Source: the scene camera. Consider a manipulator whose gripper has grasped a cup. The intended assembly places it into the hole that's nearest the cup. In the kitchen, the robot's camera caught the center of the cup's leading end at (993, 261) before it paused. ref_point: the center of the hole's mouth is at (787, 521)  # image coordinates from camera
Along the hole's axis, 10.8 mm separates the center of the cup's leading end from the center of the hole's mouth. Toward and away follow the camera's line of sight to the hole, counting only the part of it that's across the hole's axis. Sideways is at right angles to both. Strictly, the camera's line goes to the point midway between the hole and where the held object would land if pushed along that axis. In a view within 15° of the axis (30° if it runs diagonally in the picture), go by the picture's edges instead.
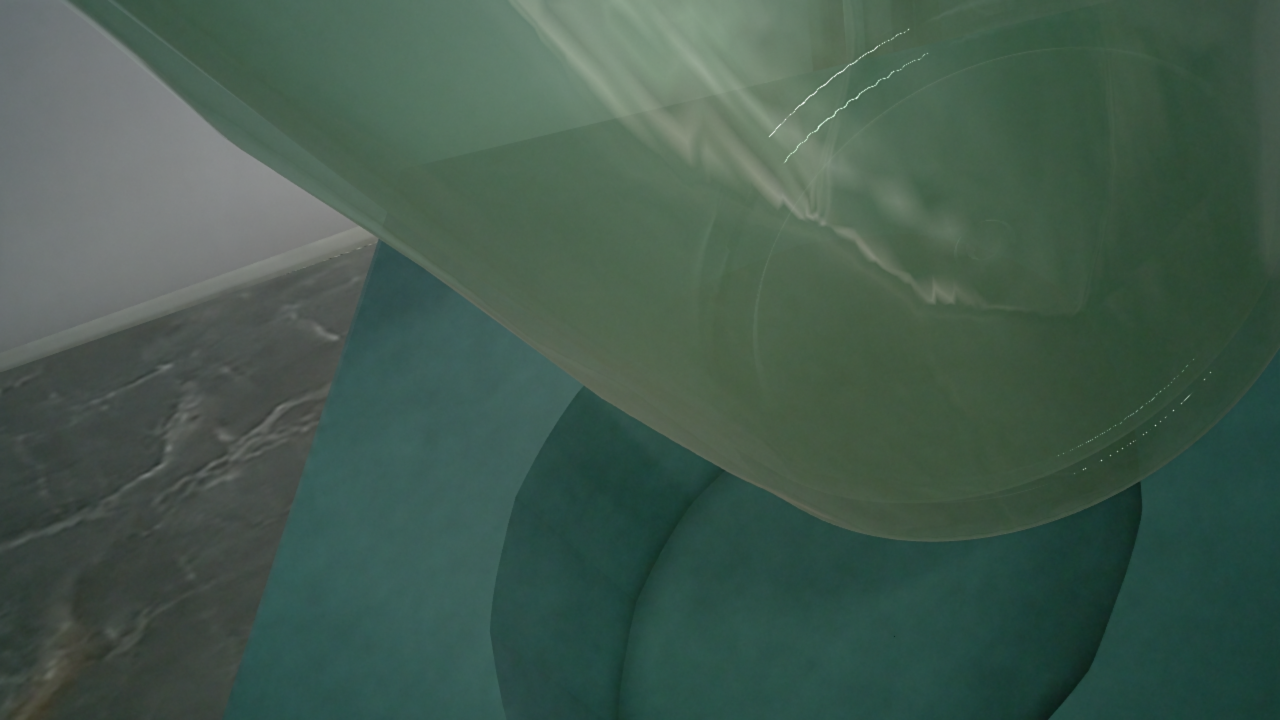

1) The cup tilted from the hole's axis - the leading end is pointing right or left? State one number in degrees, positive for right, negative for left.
+1.1

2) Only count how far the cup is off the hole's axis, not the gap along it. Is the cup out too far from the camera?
Yes

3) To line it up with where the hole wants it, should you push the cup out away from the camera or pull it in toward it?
Pull in

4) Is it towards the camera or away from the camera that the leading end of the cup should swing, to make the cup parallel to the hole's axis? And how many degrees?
towards, 0.2 degrees

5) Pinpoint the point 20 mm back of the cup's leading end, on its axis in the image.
(908, 130)

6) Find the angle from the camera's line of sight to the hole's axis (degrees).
39.0 degrees

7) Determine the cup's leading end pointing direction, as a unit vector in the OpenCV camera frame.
[0.51, 0.52, 0.69]

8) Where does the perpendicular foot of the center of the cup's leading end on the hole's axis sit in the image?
(738, 468)

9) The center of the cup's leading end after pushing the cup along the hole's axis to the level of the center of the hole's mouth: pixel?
(1031, 323)

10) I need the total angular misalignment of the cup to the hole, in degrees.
1.2 degrees
